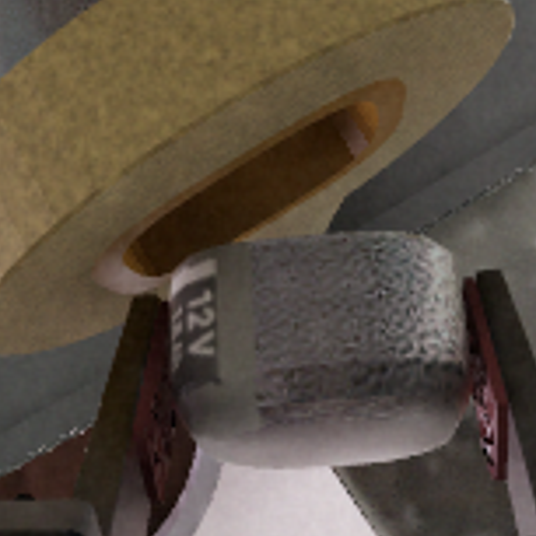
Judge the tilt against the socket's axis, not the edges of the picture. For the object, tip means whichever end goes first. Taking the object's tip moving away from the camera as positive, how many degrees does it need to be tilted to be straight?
-19°

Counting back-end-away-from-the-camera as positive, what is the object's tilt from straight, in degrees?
-19 degrees

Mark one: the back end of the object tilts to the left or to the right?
left
